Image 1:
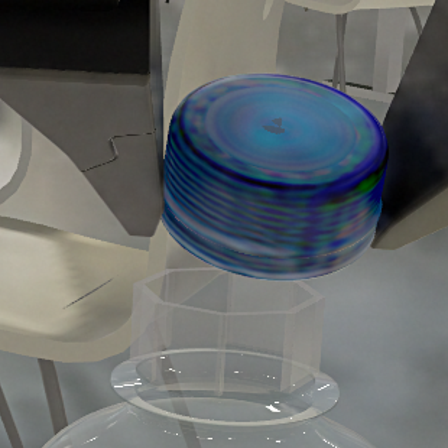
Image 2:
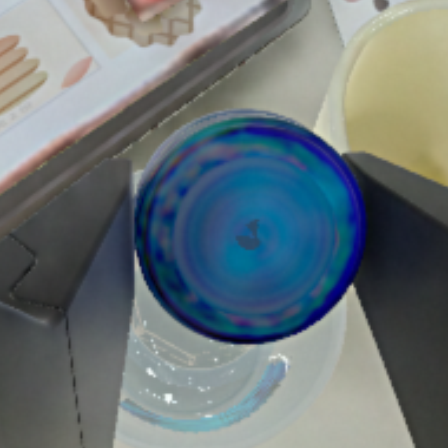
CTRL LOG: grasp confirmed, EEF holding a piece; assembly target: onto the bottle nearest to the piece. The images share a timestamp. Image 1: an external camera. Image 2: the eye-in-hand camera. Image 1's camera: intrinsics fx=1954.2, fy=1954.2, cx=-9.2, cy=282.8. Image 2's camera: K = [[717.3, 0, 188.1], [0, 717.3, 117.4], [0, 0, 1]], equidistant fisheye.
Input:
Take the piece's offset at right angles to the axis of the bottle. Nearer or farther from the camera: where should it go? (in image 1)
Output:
nearer
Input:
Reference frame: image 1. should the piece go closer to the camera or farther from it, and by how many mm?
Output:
closer to the camera, 9.4 mm
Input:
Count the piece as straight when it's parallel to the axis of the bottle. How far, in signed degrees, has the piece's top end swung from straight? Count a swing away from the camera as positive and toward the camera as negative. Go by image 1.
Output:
-23°
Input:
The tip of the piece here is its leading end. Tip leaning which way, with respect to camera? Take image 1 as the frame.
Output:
Away from the camera.
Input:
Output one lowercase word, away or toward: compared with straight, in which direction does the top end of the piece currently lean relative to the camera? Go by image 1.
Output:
toward
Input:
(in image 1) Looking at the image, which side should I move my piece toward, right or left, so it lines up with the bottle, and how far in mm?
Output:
Left, 4.7 mm
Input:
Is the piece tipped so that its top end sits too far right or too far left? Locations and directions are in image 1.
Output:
right
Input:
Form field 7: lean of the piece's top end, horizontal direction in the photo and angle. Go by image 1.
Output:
Right, 4°
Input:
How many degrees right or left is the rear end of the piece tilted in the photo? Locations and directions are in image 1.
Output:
4° right.
